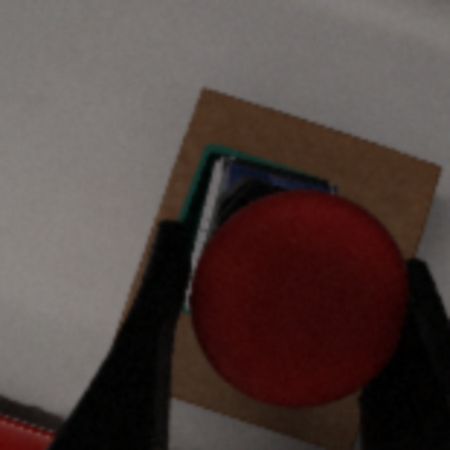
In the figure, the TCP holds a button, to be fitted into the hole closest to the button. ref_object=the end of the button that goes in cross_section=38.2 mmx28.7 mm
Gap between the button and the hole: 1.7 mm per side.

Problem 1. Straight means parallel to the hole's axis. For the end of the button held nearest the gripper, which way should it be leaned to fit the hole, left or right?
left
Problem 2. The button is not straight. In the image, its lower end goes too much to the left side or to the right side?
left
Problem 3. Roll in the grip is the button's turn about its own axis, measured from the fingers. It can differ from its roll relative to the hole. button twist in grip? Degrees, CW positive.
+3°
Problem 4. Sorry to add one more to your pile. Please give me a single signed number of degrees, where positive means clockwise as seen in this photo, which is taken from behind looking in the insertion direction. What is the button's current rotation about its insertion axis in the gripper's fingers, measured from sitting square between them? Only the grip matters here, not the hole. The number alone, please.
3
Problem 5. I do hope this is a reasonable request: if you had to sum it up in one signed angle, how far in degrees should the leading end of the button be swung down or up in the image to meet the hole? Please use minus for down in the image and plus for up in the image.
-17°
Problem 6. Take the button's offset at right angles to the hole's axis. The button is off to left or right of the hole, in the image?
Right
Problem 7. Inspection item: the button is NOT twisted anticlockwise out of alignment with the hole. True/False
False
